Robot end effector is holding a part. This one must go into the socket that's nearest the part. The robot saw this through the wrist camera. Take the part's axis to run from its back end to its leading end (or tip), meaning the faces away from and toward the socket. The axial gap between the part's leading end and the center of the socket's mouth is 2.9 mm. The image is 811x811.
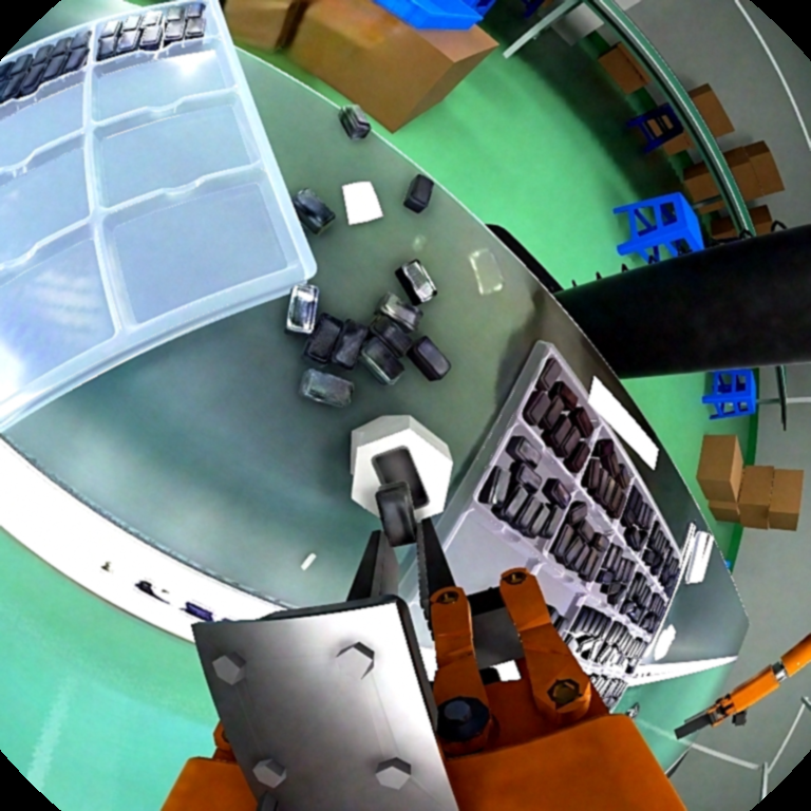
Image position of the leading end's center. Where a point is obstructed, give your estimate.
(398, 510)
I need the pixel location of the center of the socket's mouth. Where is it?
(400, 481)
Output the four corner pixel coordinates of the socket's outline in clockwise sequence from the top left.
(371, 459), (406, 446), (429, 502), (395, 513)
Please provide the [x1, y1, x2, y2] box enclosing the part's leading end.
[376, 479, 420, 539]
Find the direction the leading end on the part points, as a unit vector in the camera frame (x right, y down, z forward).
[0.02, -0.02, 1.00]
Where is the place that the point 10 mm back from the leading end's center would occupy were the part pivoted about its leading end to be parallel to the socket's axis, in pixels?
(397, 520)
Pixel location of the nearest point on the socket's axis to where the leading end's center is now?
(400, 483)
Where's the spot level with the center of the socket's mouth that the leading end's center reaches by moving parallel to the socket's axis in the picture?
(398, 507)
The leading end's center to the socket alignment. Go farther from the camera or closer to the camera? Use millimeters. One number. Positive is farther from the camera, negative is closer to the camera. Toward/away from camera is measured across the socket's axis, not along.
-13.4
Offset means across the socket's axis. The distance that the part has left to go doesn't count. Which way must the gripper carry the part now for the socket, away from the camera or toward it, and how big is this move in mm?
Toward the camera, 13.4 mm.
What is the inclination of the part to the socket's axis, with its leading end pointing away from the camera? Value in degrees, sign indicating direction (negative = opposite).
9
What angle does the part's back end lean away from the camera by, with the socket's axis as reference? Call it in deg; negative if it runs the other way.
-9
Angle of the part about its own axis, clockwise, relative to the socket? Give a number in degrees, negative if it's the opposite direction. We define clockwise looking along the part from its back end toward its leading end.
8
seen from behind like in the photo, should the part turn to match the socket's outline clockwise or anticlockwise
anticlockwise
